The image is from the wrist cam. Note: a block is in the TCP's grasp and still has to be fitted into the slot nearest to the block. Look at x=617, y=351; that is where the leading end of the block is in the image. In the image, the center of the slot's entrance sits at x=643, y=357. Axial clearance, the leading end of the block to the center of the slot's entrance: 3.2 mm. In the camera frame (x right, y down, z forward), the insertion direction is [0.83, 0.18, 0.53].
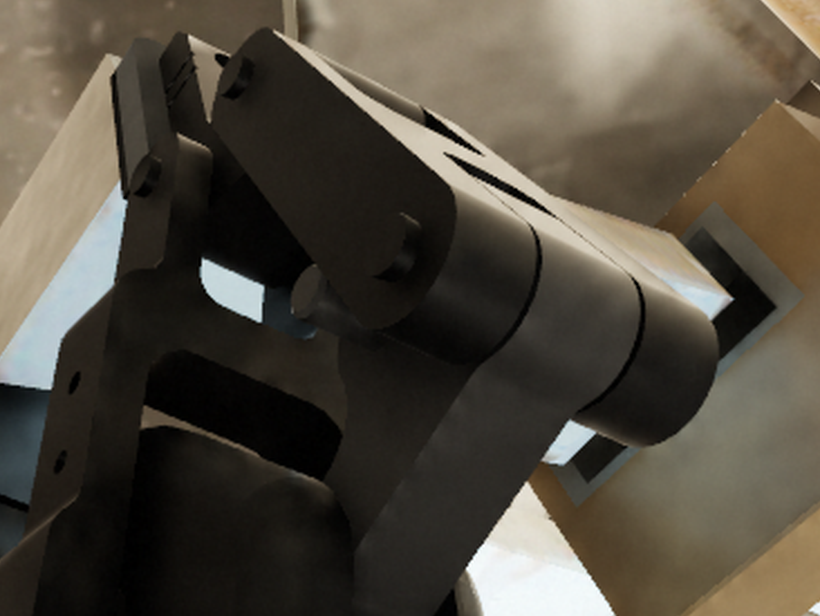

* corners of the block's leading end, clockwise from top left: x=673, y=234, x=733, y=299, x=563, y=464, x=515, y=398
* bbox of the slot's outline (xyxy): [529, 226, 777, 484]
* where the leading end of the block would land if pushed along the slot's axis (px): x=626, y=353

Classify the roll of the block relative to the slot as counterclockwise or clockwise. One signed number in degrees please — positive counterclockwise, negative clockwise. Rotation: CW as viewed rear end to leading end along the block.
1

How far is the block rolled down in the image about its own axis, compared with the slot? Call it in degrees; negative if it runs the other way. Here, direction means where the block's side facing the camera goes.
-1
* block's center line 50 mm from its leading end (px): x=460, y=316
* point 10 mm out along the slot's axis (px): x=614, y=351
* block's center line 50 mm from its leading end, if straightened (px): x=456, y=316

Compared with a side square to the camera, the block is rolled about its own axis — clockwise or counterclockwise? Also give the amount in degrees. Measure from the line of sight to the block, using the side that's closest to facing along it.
clockwise, 35°

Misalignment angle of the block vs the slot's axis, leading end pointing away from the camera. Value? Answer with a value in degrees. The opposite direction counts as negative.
1

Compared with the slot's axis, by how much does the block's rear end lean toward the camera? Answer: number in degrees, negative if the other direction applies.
1

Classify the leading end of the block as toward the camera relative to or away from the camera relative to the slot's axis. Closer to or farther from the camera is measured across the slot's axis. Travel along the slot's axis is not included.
away

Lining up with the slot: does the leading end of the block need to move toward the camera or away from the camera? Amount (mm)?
toward, 4.2 mm
